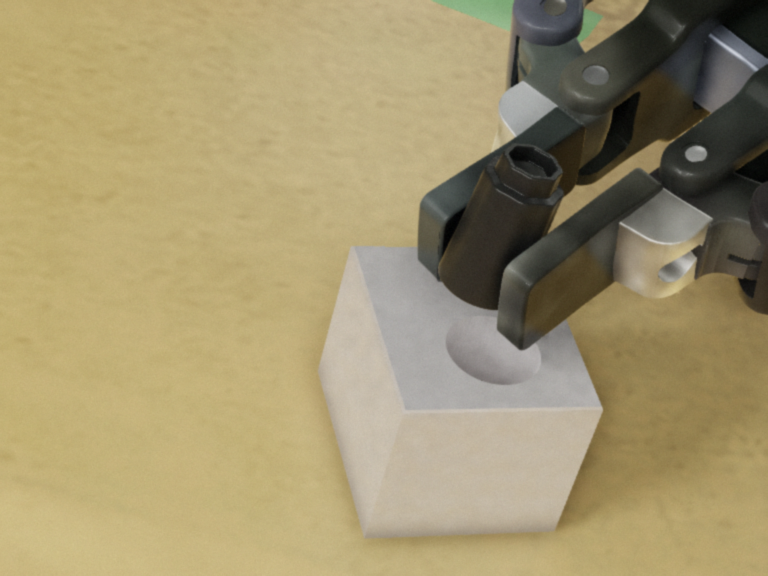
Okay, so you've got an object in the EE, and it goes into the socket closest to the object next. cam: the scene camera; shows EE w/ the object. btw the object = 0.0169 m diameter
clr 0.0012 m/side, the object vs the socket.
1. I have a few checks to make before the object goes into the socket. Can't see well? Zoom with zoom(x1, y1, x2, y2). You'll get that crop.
zoom(280, 90, 590, 400)
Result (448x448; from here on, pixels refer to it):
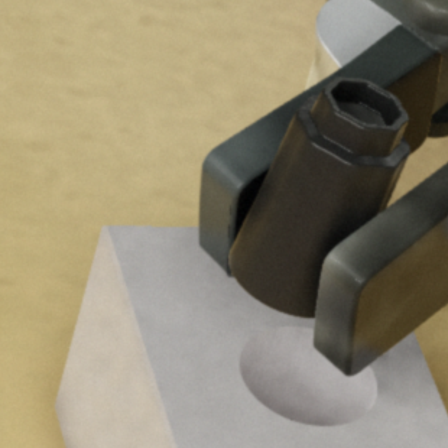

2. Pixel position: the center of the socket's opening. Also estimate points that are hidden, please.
x=308, y=375

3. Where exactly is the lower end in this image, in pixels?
x=288, y=277

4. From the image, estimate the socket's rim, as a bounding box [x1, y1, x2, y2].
[239, 326, 377, 426]

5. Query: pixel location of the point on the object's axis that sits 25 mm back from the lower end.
x=354, y=128

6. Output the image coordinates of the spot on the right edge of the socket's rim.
x=376, y=398

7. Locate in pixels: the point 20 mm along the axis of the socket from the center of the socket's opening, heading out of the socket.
x=345, y=267

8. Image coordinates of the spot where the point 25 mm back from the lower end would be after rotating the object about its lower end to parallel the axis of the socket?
x=335, y=133

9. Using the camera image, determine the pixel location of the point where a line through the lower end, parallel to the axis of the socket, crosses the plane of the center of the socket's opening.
x=261, y=359

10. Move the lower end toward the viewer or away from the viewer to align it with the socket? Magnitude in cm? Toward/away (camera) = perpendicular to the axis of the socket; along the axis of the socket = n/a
Toward, 0.01 cm

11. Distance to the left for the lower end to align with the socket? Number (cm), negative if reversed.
-0.68

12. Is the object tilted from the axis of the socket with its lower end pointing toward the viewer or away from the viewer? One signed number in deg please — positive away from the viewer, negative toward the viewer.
-6

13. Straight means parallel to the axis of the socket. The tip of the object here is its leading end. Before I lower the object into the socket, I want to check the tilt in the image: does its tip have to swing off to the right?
Yes

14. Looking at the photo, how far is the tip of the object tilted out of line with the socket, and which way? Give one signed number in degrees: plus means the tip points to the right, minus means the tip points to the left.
-5°
